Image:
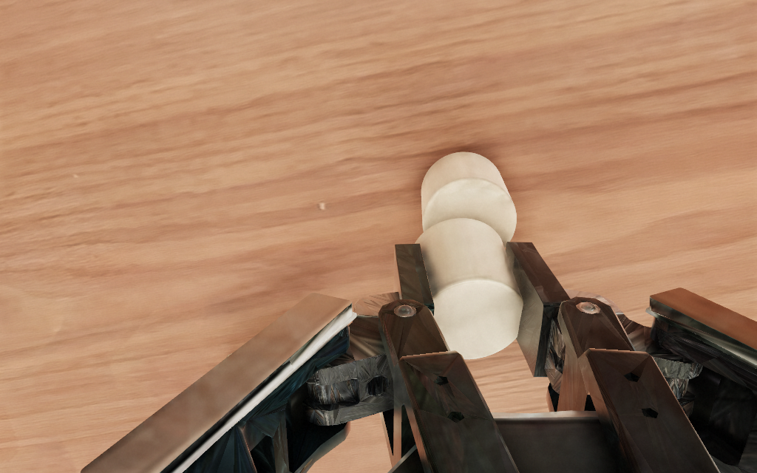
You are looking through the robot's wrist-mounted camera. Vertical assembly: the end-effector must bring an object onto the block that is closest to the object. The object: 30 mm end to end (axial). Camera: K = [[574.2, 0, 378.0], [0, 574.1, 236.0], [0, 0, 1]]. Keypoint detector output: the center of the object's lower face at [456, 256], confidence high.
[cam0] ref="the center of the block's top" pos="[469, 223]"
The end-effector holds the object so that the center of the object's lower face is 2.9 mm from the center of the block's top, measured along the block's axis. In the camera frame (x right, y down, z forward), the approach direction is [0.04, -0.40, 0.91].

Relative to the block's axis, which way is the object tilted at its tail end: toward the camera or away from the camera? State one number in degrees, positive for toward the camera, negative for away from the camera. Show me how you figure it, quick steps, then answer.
Leading end at [456, 256]
30 mm back along its center line: [472, 322]
If it were straight, that would be at [466, 306]
The difference has a component of 17.8 px away from the camera
At about 3.27 px/mm, that's 17.8 / 3.27 = 5.4 mm
Its tail end leans asin(5.4 / 30) = 10° that way, so its leading end points toward the camera
So: -10
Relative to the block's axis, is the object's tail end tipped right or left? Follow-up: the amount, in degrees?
right, 1°
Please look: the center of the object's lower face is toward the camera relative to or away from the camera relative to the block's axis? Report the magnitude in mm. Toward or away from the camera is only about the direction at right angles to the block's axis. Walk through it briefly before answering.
Leading end at [456, 256], block at [469, 223]
Gap along the axis ≈ 2.9 mm
Pushed straight on, it lands at [456, 252]
Its miss has a component of 25.5 px away from the camera
Scale that way ≈ 2.94 px/mm
Offset = 25.5 / 2.94 = 8.7 mm
So: away, 8.7 mm
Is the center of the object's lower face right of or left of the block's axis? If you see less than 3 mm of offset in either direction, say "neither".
left
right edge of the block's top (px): [516, 212]
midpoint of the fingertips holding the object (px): [460, 272]
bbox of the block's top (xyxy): [423, 178, 517, 264]
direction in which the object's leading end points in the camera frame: [-0.03, -0.55, 0.83]
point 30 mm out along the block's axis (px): [481, 267]
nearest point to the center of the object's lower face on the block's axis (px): [470, 226]
